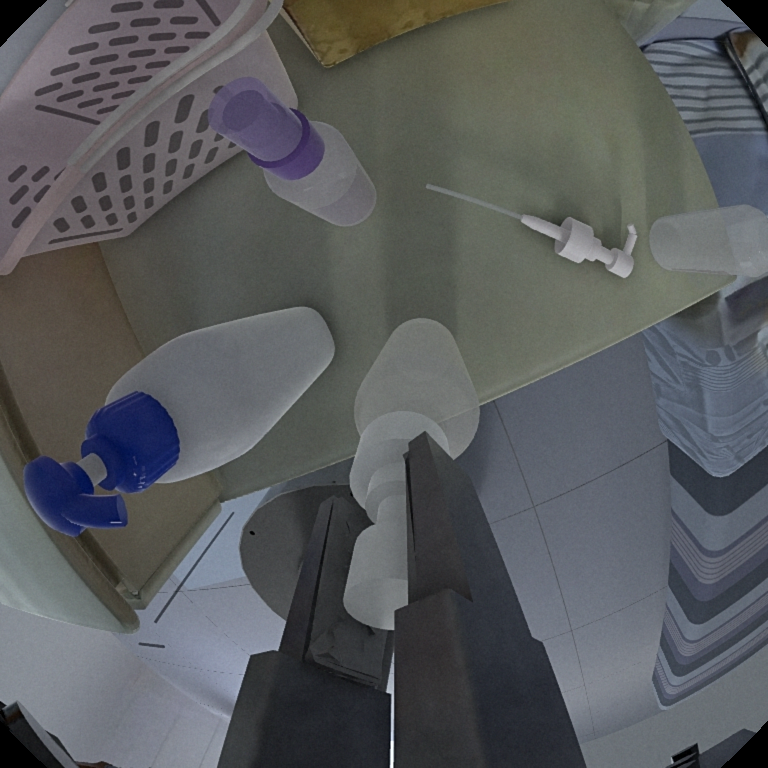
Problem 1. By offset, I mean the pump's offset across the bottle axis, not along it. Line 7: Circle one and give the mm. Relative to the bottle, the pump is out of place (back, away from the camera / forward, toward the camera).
Forward, toward the camera, 1.9 mm
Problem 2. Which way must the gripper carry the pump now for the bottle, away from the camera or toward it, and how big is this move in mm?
Away from the camera, 1.9 mm.
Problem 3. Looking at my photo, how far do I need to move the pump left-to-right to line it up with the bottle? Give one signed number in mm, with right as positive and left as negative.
+2.7 mm
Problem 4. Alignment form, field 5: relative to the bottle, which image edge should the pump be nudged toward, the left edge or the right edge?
Right edge
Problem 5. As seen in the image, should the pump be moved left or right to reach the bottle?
Right
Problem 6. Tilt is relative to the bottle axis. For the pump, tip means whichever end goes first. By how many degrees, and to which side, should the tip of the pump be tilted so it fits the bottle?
3.3° to the right
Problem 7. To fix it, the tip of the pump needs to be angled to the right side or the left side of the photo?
It needs to be angled to the right side.
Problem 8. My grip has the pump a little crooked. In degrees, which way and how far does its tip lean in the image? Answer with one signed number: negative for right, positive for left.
3.3°
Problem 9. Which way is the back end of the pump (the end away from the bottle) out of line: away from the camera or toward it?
Away from the camera
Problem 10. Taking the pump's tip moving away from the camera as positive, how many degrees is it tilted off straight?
-3.9°
